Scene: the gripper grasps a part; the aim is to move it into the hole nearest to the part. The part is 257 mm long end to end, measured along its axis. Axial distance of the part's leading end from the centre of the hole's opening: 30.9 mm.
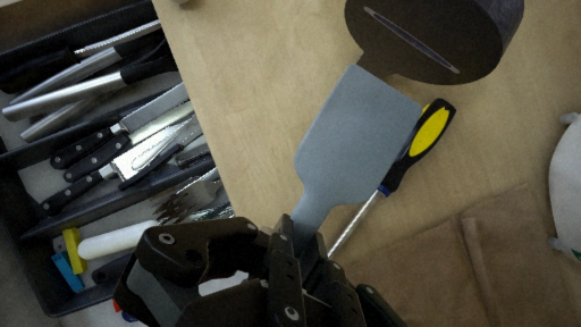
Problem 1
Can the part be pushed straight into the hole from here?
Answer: Not yet. Swing the part's rear end 9° toward the viewer, pivoting on its leading end. Then push it straight in.
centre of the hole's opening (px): (413, 41)
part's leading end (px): (388, 84)
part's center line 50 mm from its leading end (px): (345, 156)
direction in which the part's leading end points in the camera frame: [0.50, -0.86, -0.13]
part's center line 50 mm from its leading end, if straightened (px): (348, 157)
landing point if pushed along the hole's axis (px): (413, 40)
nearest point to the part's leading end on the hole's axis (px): (388, 84)
